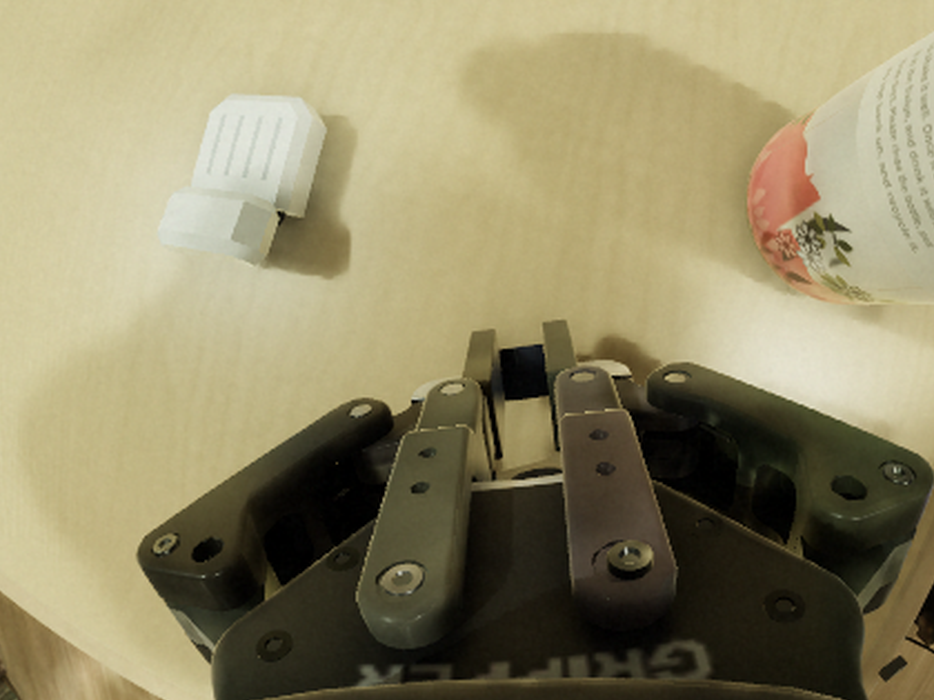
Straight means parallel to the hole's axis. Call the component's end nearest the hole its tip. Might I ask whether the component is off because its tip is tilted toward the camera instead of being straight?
Yes
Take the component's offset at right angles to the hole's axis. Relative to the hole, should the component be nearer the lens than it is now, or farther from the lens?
Nearer
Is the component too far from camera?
Yes
